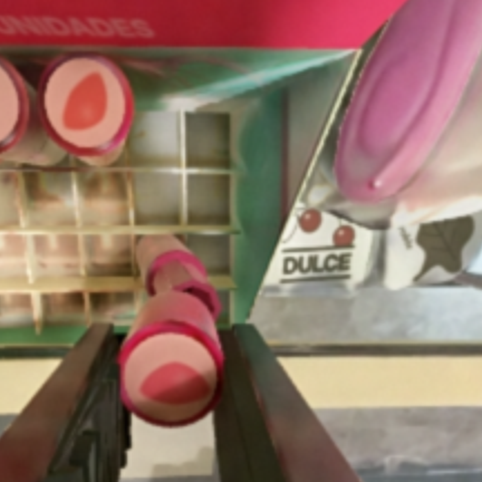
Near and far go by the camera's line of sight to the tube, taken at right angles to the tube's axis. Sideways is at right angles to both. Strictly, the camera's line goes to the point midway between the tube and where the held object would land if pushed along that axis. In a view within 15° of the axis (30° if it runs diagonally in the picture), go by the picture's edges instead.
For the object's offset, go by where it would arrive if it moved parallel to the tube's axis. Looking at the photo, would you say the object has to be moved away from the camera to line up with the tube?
No
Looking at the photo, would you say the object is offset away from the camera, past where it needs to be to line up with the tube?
Yes
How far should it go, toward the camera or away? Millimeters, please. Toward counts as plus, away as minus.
+1.2 mm
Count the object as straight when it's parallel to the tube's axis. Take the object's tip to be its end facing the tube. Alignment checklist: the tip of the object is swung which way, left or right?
right
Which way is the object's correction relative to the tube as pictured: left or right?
Right
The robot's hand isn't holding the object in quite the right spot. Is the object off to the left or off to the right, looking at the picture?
It's off to the left.
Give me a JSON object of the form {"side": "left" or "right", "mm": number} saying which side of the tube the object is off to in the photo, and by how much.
{"side": "left", "mm": 5.7}
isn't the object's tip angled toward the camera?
no
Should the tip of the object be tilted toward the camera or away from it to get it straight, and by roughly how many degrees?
Toward the camera, 7°
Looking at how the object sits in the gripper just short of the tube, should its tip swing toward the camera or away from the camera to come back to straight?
Its tip should swing 7° toward the camera.
